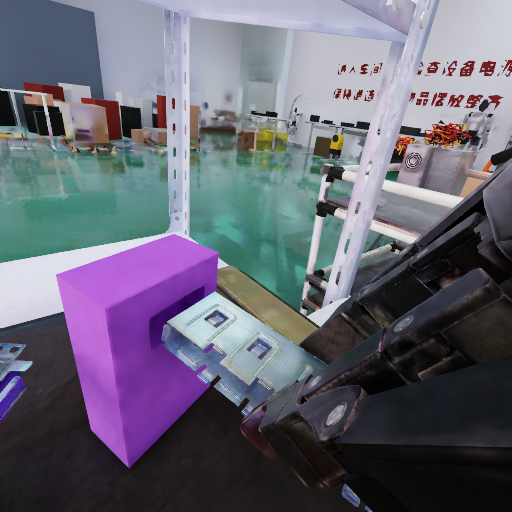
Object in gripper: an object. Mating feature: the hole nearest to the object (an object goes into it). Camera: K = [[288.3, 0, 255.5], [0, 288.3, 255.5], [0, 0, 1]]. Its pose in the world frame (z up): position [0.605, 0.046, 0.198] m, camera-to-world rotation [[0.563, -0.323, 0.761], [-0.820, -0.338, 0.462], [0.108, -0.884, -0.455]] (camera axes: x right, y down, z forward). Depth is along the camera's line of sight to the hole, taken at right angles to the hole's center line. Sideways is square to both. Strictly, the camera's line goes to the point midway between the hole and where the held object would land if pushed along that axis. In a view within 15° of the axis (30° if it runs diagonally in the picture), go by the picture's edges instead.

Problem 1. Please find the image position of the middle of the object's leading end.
(188, 315)

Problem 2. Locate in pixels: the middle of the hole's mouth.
(179, 315)

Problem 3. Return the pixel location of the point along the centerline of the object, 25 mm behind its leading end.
(229, 347)

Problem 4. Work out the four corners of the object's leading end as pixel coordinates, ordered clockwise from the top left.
(163, 320), (213, 289), (207, 311), (159, 344)

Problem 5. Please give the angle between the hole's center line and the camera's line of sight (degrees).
56

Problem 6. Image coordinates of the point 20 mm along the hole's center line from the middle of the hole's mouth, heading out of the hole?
(211, 334)

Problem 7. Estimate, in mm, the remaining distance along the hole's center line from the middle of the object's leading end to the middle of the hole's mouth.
6.0 mm

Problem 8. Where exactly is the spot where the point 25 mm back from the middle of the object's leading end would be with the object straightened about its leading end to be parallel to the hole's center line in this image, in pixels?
(230, 339)

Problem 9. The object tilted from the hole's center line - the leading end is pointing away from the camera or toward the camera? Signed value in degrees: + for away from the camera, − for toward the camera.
-8

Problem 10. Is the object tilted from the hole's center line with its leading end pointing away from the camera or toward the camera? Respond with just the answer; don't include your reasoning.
Toward

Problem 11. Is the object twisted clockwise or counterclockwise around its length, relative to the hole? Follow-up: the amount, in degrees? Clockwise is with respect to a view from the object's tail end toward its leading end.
1° clockwise

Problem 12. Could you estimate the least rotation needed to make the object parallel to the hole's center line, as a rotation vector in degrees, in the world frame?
[-11, 0, 0]

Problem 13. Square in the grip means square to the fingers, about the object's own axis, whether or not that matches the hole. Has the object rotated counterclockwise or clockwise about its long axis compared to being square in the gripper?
Clockwise

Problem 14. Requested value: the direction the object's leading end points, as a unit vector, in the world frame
[-0.03, 0.98, 0.18]

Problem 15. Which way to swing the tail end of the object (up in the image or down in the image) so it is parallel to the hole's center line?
Up

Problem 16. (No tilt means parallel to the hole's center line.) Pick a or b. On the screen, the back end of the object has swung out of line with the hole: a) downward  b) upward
a

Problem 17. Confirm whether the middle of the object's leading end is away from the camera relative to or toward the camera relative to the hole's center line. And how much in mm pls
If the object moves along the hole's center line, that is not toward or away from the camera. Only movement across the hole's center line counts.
2.9 mm toward

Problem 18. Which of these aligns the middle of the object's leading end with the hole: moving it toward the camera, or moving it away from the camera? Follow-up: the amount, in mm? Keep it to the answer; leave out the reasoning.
2.9 mm away
